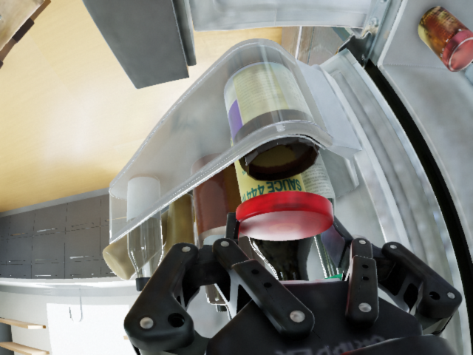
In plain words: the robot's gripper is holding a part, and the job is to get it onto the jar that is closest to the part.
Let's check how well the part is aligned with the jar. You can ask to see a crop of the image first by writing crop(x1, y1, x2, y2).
crop(180, 120, 360, 300)
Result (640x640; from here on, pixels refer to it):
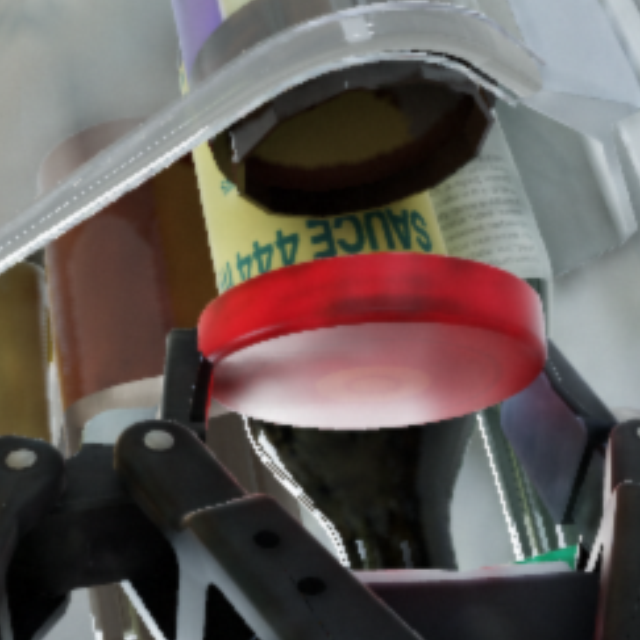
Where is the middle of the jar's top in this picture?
[367, 158]
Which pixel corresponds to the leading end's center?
[370, 329]
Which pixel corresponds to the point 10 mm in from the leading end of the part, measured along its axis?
[373, 379]
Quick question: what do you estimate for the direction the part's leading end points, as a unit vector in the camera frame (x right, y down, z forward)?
[0.03, -0.86, 0.50]
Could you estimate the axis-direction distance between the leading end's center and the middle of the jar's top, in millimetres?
38.9 mm
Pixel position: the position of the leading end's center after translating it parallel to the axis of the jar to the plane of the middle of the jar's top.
[322, 149]
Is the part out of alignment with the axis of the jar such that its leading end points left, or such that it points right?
Right
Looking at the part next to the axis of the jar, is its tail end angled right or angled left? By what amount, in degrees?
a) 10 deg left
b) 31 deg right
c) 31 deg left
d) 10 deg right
a
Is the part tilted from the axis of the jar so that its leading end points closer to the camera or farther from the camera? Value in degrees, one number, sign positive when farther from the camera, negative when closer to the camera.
7
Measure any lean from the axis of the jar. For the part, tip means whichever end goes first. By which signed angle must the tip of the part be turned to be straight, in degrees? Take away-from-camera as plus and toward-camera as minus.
-7°
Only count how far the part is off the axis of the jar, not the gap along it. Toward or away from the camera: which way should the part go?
Away from the camera
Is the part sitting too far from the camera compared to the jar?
No
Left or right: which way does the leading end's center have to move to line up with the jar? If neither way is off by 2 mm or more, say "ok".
Right
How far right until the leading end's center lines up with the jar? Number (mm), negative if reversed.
8.4
